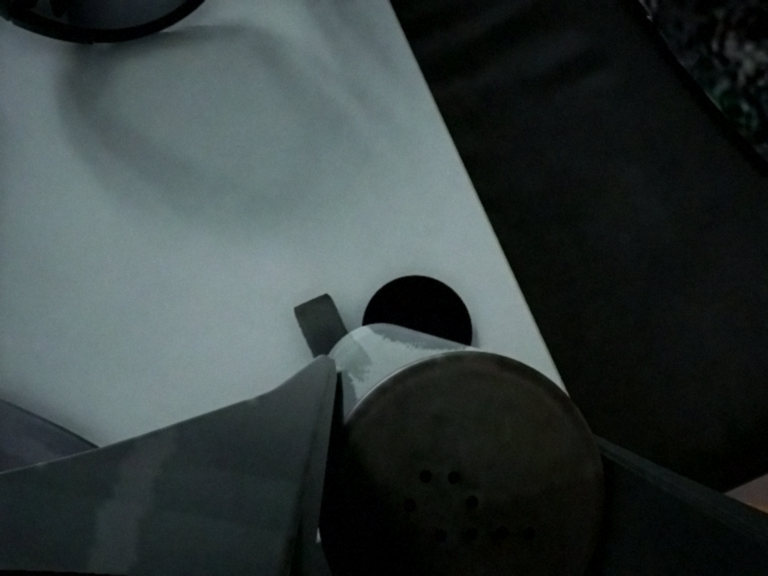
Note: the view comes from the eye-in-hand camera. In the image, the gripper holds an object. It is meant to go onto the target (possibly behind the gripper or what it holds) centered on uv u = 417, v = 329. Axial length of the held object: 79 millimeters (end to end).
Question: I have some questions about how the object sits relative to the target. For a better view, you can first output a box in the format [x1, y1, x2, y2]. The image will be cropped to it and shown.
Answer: [60, 150, 480, 570]
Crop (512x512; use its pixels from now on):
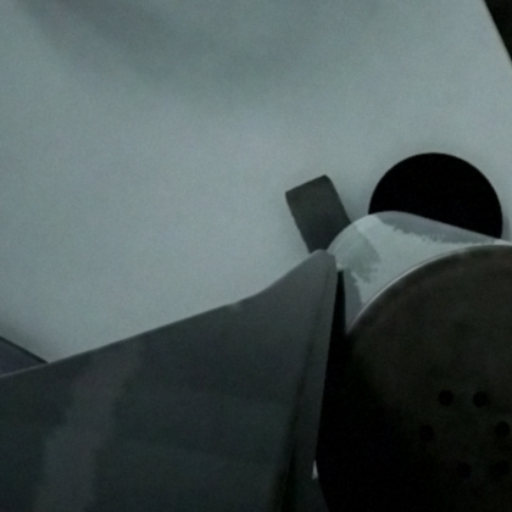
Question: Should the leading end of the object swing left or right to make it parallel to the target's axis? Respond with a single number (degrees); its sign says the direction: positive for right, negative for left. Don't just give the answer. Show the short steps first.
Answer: Leading end at (391, 285)
50 mm back along its center line: (435, 344)
If it were straight, that would be at (426, 264)
The difference has a component of 9.1 px right
At about 7.27 px/mm, that's 9.1 / 7.27 = 1.3 mm
Its rear end leans asin(1.3 / 50) = 1° that way, so its leading end points left
Answer: 1
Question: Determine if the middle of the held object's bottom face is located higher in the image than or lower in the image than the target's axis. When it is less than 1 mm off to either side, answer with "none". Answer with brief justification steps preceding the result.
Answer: Leading end at (391, 285), target at (436, 218)
Gap along the axis ≈ 9.4 mm
Pushed straight on, it lands at (387, 287)
Its miss has a component of 70.0 px toward the bottom of the picture
Scale that way ≈ 4.25 px/mm
Offset = 70.0 / 4.25 = 16.5 mm
Answer: lower
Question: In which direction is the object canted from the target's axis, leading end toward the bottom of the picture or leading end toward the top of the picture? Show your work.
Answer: Leading end at (391, 285)
50 mm back along its center line: (435, 344)
If it were straight, that would be at (426, 264)
The difference has a component of 80.2 px toward the bottom of the picture
At about 7.53 px/mm, that's 80.2 / 7.53 = 10.7 mm
Its rear end leans asin(10.7 / 50) = 12° that way, so its leading end points toward the top of the picture
Answer: up
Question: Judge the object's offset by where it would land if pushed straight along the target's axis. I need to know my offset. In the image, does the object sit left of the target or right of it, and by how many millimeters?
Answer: Left of it, 11.6 mm
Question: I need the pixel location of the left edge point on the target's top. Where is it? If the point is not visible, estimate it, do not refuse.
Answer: (367, 217)
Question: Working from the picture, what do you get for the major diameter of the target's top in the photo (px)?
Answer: 137 px
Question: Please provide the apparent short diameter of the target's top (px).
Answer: 132 px
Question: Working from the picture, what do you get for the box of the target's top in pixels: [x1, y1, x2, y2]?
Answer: [367, 152, 502, 287]
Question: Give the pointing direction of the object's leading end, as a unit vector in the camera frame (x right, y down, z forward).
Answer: [-0.12, 0.03, 0.99]
